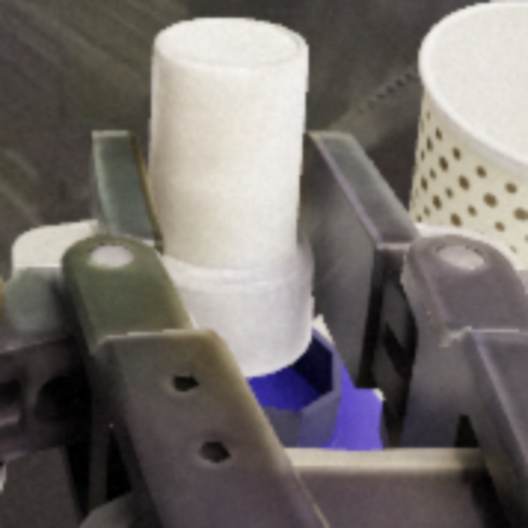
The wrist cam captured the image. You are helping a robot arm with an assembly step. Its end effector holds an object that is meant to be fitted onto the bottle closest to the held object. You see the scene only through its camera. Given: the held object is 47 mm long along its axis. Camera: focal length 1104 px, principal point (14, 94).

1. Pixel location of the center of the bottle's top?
(275, 362)
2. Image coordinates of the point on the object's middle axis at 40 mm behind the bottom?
(228, 86)
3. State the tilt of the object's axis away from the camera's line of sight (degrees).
56°
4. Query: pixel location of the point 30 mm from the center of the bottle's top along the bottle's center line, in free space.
(297, 232)
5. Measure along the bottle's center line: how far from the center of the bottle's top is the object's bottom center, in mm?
16 mm
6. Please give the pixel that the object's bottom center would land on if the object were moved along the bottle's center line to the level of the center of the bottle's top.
(208, 388)
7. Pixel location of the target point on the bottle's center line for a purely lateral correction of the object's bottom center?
(286, 297)
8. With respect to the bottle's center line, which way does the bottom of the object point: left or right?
right
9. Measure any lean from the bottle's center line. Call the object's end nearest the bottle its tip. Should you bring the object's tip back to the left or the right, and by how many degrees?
The left, 3°
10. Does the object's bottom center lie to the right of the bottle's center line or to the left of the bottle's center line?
left
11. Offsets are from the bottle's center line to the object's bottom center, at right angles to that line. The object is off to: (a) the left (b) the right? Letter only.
a
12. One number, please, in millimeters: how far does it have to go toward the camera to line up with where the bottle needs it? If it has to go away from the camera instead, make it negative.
-8 mm
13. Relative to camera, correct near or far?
Far
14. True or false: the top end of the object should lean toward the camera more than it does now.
True
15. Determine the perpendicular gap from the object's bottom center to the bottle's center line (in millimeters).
13 mm
